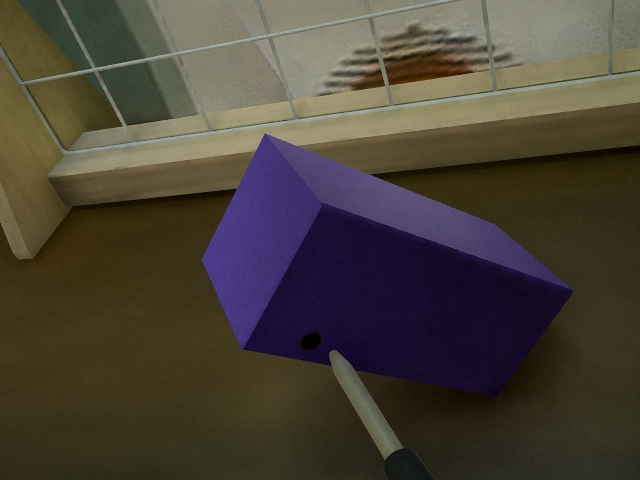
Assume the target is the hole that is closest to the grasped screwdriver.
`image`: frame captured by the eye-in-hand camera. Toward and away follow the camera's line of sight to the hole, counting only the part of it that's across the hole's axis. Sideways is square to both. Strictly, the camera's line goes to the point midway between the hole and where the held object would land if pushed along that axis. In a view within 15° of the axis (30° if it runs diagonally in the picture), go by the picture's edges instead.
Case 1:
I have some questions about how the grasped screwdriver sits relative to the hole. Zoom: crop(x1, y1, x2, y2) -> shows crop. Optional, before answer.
crop(280, 290, 430, 440)
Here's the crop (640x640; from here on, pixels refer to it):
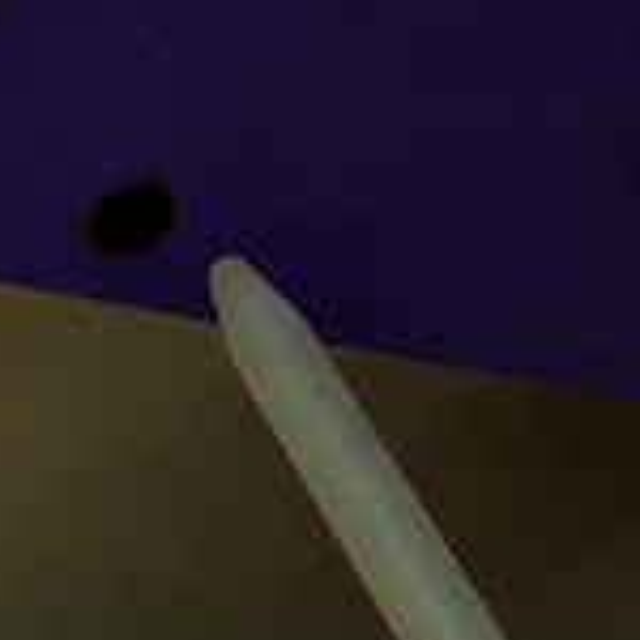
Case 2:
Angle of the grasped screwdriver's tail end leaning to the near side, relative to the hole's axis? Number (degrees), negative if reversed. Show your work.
Leading end at [226, 271]
20 mm back along its center line: [374, 514]
If it were straight, that would be at [370, 507]
The difference has a component of 8.7 px to the far side
At about 11.64 px/mm, that's 8.7 / 11.64 = 0.7 mm
Its tail end leans asin(0.7 / 20) = 2° that way, so its leading end points to the near side
So: -2
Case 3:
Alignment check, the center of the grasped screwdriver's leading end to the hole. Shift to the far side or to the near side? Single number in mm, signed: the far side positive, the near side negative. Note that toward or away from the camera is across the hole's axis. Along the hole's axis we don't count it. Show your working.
Leading end at [226, 271], hole at [132, 220]
Gap along the axis ≈ 5.8 mm
Pushed straight in, it lands at [189, 210]
Its miss has a component of 21.9 px to the far side
Scale that way ≈ 11.64 px/mm
Offset = 21.9 / 11.64 = 1.9 mm
So: -1.9
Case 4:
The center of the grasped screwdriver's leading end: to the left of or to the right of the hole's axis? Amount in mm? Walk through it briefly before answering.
Leading end at [226, 271], hole at [132, 220]
Gap along the axis ≈ 5.8 mm
Pushed straight in, it lands at [189, 210]
Its miss has a component of 54.3 px right
Scale that way ≈ 16.54 px/mm
Offset = 54.3 / 16.54 = 3.3 mm
So: 3.3 mm right
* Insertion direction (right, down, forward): [-0.37, -0.50, 0.78]
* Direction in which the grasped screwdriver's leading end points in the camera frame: [-0.38, -0.53, 0.76]
